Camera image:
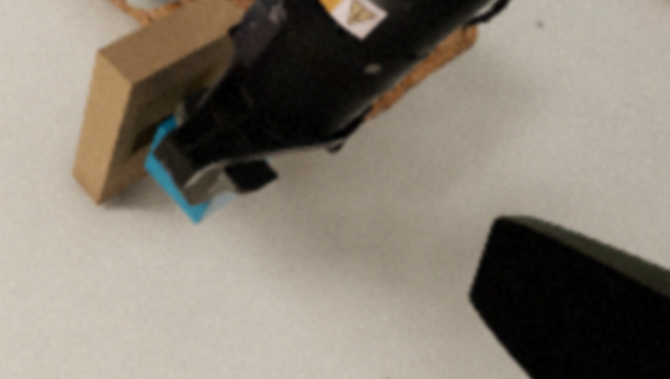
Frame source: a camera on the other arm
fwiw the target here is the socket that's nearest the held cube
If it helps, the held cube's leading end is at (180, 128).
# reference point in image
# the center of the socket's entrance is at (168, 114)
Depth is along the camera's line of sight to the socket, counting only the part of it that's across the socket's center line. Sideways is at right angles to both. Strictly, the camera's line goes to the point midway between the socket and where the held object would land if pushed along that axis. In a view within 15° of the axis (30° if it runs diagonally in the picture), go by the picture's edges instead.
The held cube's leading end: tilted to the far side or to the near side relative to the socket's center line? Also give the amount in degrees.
1.3° to the near side
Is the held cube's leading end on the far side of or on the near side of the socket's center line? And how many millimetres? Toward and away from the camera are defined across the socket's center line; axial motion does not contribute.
Can't tell exactly from this view: somewhere between 23 mm to the near side and 1 mm to the near side. A closer look or another angle would help.
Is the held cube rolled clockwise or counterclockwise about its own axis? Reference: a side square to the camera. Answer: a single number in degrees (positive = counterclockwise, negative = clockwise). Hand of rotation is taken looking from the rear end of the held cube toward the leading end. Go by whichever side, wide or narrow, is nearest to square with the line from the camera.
-32.3
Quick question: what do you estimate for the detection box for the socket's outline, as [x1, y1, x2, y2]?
[129, 70, 210, 156]
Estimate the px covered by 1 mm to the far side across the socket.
0.5
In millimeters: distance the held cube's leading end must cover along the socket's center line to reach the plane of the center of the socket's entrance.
14 mm
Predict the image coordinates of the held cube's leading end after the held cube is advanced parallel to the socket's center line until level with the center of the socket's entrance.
(166, 113)
